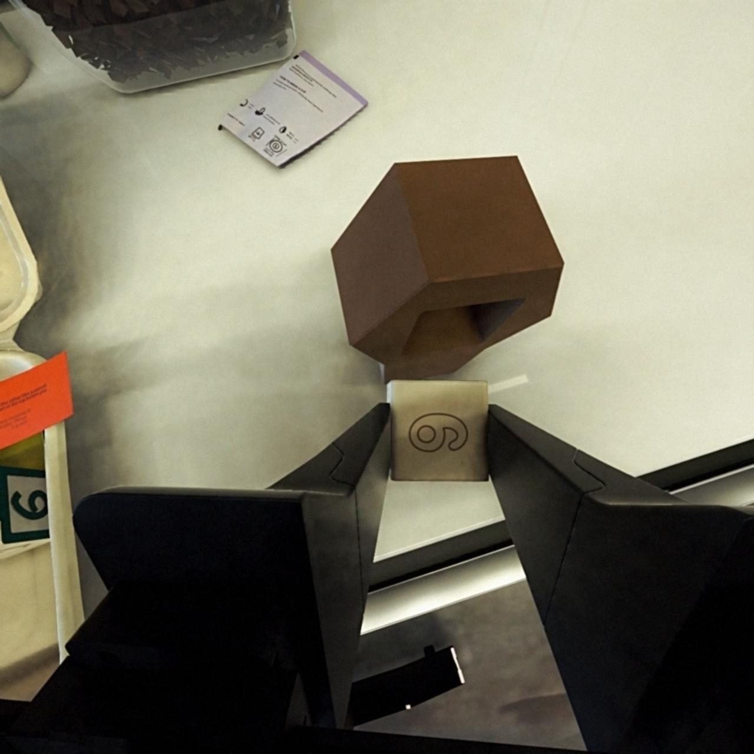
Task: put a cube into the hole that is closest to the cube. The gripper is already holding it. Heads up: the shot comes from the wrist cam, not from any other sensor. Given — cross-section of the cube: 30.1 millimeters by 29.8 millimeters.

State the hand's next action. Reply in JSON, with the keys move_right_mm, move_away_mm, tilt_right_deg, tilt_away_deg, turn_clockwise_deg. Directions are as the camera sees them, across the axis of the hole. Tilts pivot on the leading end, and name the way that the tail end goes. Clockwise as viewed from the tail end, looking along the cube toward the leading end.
{"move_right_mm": 12.6, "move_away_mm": -9.7, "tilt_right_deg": 15, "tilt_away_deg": -9, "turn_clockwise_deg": 6}
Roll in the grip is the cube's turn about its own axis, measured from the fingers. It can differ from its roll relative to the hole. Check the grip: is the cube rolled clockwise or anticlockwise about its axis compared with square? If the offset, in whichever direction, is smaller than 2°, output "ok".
Clockwise
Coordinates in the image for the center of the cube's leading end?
(431, 382)
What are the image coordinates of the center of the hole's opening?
(456, 330)
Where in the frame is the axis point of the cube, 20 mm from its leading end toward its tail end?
(431, 440)
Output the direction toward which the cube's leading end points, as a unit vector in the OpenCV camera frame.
[0.01, -1.00, 0.07]
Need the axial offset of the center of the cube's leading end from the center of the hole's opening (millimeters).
12 mm
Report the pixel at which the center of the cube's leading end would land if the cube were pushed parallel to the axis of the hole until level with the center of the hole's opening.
(422, 350)
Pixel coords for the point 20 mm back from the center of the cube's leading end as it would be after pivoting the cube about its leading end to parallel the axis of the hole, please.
(446, 439)
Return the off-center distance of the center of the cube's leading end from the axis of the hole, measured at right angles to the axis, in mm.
16 mm
